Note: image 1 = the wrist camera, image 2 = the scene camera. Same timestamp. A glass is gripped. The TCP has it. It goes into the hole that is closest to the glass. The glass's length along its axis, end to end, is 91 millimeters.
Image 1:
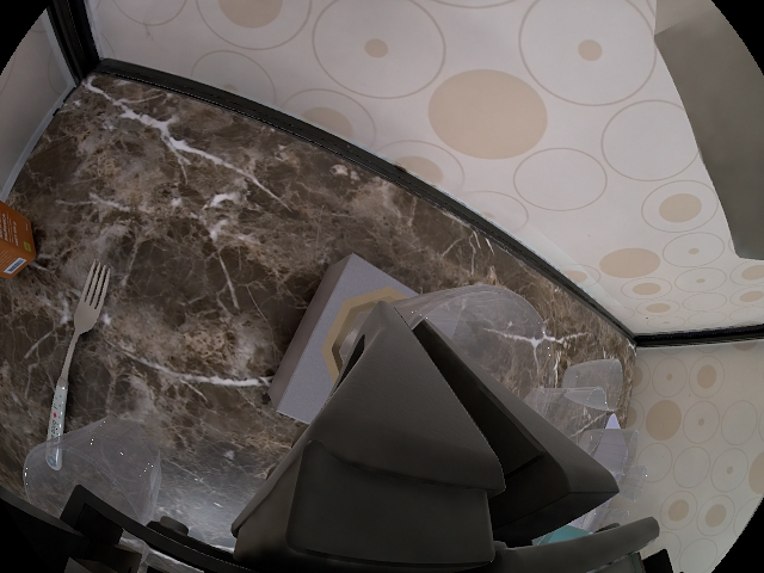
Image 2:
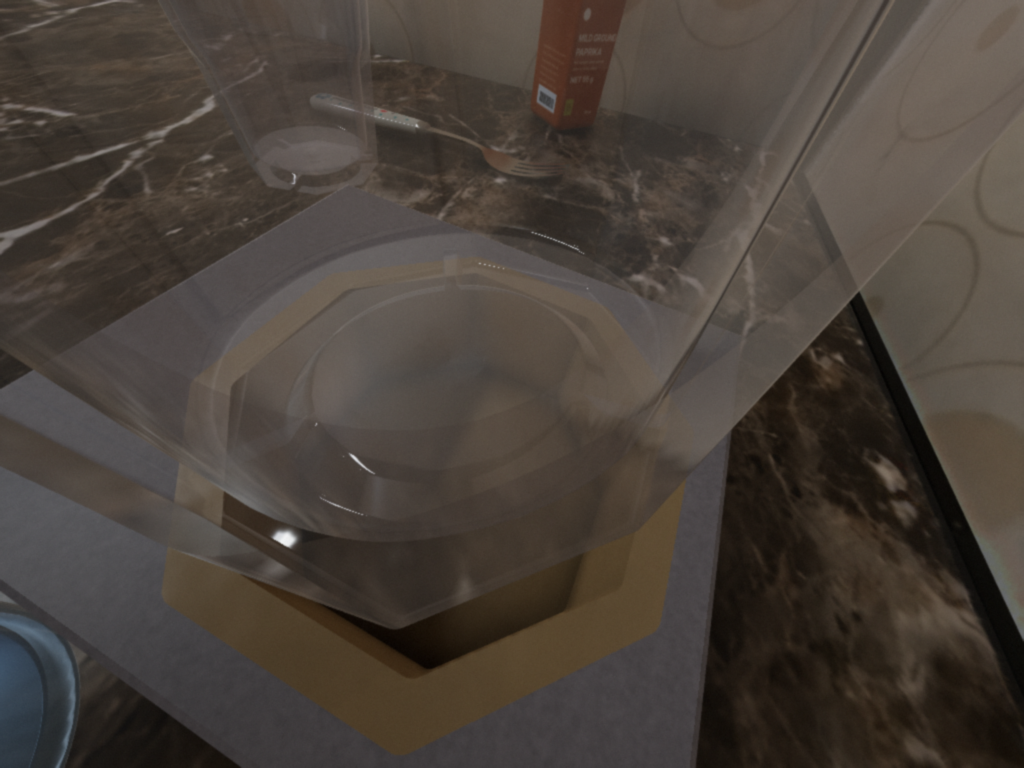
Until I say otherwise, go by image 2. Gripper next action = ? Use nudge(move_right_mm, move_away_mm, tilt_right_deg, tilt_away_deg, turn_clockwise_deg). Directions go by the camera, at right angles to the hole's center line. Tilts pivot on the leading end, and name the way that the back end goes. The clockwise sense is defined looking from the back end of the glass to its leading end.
nudge(0.4, -0.4, 7, -8, 0)
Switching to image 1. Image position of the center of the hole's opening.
(386, 351)
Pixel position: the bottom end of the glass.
(391, 353)
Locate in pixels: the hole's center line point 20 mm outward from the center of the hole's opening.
(401, 353)
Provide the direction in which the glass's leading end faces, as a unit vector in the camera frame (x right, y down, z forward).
[-0.31, 0.00, 0.95]
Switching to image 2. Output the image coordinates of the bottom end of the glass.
(451, 374)
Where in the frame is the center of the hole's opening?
(454, 407)
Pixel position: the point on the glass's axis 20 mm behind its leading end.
(428, 251)
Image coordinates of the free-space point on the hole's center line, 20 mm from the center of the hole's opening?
(453, 325)
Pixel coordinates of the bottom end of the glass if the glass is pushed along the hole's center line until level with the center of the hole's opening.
(452, 405)
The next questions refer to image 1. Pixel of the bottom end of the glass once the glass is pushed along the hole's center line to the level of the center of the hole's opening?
(385, 352)
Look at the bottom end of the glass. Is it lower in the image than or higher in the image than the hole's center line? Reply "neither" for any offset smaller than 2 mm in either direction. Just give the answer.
neither
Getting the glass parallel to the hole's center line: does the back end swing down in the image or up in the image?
Up
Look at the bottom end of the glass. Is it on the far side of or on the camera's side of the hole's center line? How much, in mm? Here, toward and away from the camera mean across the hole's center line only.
0.3 mm to the camera's side
